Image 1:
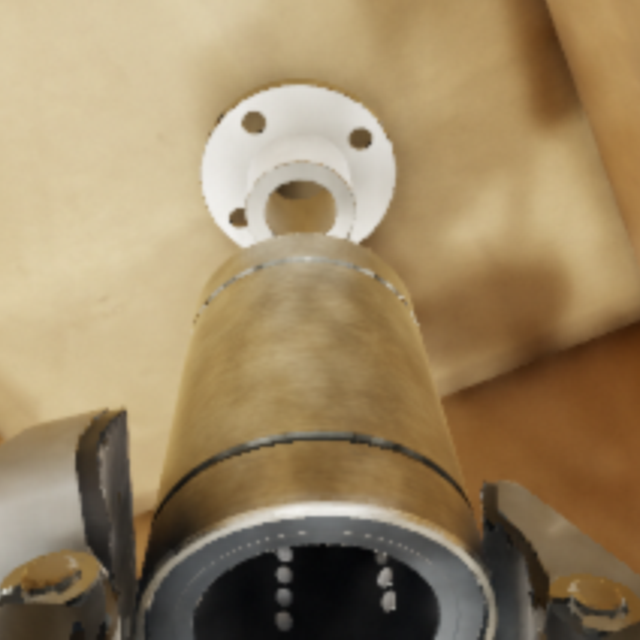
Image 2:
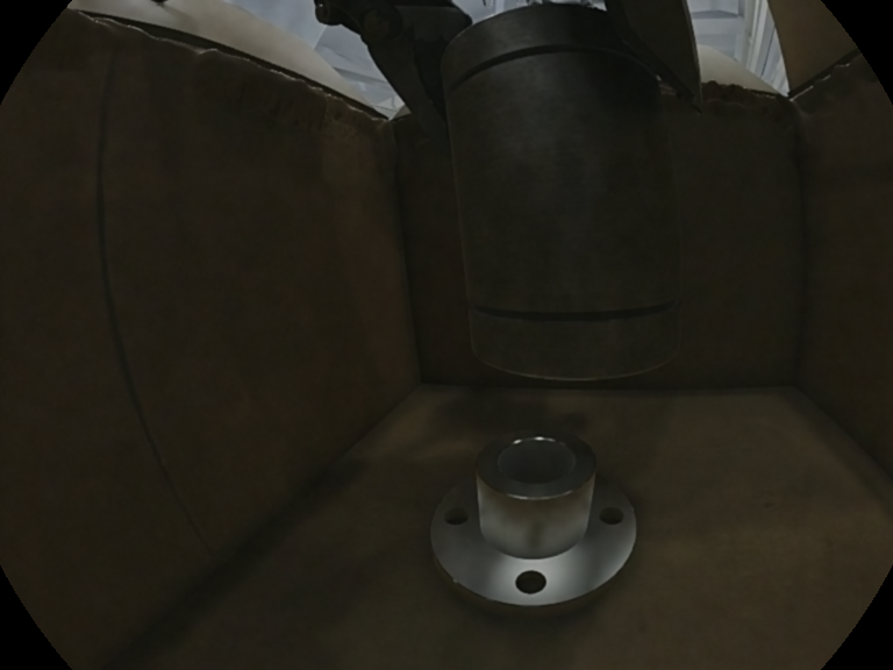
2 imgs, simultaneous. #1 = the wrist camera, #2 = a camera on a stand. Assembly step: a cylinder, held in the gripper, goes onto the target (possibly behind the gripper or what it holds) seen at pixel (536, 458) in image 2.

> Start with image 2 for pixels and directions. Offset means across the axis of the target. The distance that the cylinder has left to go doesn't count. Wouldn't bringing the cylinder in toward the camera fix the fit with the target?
Yes

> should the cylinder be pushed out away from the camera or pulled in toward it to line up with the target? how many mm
pulled in toward the camera, 15.4 mm

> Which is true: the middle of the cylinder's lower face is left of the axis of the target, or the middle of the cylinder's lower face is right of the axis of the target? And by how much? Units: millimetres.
right, 9.0 mm

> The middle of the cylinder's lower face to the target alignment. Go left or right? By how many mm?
left, 9.0 mm

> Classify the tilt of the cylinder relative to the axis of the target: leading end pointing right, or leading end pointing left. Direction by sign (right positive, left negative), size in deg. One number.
0.1

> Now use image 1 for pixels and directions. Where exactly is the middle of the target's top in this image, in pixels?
(300, 212)

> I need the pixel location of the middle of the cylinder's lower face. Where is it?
(303, 327)

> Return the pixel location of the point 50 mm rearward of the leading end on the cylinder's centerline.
(312, 510)

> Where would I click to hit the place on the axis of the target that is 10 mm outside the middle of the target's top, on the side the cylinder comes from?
(301, 232)

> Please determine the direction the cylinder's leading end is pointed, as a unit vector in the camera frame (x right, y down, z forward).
[-0.03, -0.45, 0.89]

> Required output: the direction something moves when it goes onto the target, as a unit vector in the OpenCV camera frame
[-0.04, -0.45, 0.89]

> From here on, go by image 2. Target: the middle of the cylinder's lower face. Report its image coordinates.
(575, 340)

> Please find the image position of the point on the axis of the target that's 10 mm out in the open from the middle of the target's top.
(537, 421)

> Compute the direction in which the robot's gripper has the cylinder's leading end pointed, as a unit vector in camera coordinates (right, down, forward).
[0.11, 0.96, 0.25]

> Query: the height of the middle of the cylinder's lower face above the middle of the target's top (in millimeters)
23.8 mm

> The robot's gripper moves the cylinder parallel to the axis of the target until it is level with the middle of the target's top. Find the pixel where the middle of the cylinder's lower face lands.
(573, 426)

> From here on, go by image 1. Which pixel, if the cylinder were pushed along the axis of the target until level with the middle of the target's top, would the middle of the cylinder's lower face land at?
(301, 272)
